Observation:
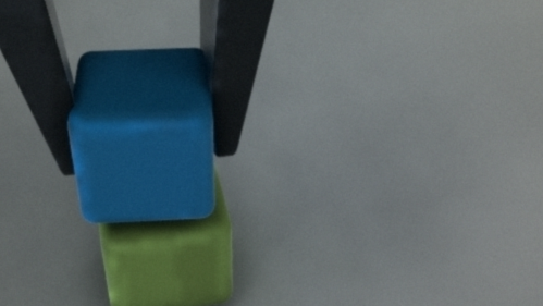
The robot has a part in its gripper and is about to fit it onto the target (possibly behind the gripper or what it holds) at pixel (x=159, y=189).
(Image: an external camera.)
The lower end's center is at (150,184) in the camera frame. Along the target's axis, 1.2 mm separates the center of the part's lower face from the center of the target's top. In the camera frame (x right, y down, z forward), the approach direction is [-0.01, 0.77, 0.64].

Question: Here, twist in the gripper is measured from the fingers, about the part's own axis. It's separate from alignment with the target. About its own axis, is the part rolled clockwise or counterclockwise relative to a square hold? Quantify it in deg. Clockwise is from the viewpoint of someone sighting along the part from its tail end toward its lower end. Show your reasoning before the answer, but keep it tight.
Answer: Across its lower end, its midline runs from (88,187) to (211,181)
Square in the fingers, that would run from (88,192) to (210,176)
So it's rolled about 7° clockwise
Answer: 7° clockwise

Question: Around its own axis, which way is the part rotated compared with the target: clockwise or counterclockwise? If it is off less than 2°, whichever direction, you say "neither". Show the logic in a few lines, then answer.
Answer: Across its lower end, its midline runs from (88,187) to (211,181)
Matched to the target, that would run from (88,192) to (210,175)
So it's rolled about 8° clockwise
Answer: Clockwise

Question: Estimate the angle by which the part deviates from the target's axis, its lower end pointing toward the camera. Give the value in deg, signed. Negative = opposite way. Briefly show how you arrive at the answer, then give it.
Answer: Lower end at (150,184)
20 mm back along its center line: (143,106)
If it were straight, that would be at (142,110)
The difference has a component of 4.0 px away from the camera
At about 3.19 px/mm, that's 4.0 / 3.19 = 1.3 mm
Its tail end leans asin(1.3 / 20) = 4° that way, so its lower end points toward the camera
Answer: 4

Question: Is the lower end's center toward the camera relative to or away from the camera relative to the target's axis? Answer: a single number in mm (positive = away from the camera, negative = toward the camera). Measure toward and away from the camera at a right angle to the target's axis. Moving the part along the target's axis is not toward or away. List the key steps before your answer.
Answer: Lower end at (150,184), target at (159,189)
Gap along the axis ≈ 1.2 mm
Pushed straight on, it lands at (150,188)
Its miss has a component of 1.9 px away from the camera
Scale that way ≈ 3.31 px/mm
Offset = 1.9 / 3.31 = 0.6 mm
Answer: 0.6

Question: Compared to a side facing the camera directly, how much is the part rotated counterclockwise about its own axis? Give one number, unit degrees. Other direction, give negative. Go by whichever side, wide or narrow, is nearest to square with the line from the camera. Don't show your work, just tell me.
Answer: -4

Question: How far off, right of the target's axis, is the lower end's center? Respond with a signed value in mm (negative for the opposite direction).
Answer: -1.8

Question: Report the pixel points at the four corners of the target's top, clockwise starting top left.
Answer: (94,158), (208,142), (230,222), (103,242)

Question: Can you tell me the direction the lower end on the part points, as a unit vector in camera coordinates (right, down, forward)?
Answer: [-0.01, 0.81, 0.59]

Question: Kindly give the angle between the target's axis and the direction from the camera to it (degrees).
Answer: 46

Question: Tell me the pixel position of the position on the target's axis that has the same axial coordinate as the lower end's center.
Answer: (158,185)
